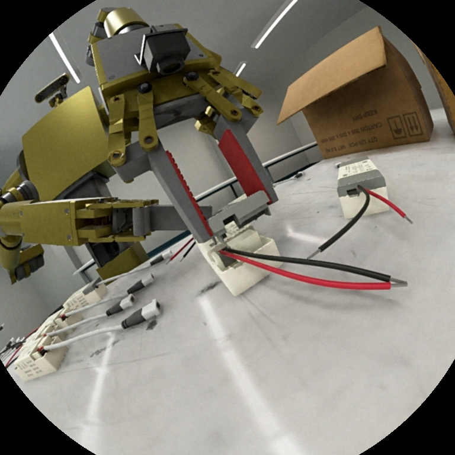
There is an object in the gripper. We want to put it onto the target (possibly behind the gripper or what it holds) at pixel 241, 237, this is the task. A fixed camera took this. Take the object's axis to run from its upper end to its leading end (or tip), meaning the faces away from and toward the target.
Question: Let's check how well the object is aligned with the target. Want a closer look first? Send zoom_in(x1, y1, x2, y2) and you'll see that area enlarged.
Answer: zoom_in(200, 180, 300, 280)
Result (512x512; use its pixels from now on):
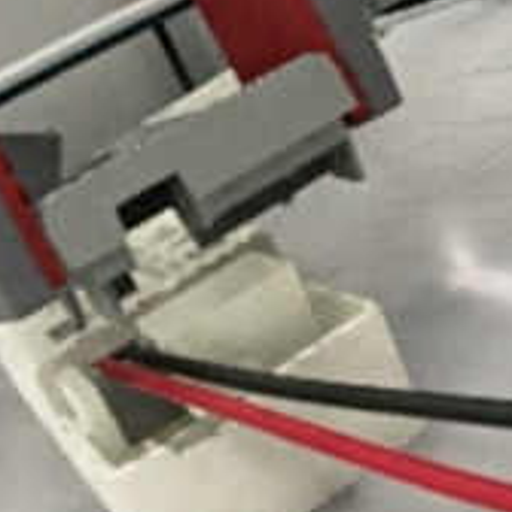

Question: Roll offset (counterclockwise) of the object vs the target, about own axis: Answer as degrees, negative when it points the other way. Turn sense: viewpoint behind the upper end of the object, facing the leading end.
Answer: 4

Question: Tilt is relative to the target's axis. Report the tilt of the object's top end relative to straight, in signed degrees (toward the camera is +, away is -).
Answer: -10°

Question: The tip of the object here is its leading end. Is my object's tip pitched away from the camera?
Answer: No.

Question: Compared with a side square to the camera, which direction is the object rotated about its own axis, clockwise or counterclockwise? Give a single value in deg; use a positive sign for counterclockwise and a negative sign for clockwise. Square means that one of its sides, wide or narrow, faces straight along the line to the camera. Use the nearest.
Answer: 21

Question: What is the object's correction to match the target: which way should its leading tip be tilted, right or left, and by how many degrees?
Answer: Left, 3 degrees

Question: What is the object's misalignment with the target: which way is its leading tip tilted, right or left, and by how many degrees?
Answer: Right, 3 degrees

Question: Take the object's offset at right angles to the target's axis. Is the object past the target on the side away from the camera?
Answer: No

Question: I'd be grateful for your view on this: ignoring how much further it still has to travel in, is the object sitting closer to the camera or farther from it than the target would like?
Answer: closer

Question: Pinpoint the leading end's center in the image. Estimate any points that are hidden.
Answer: (219, 261)

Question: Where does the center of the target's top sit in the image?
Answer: (212, 292)

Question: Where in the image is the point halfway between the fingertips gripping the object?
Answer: (187, 198)

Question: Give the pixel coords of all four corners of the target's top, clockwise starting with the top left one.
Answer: (134, 321), (253, 249), (294, 261), (166, 340)

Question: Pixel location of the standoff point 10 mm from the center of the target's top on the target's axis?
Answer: (180, 228)

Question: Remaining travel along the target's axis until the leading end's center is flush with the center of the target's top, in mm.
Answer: 6.3 mm

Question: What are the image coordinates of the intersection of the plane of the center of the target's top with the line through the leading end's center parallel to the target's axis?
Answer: (240, 304)
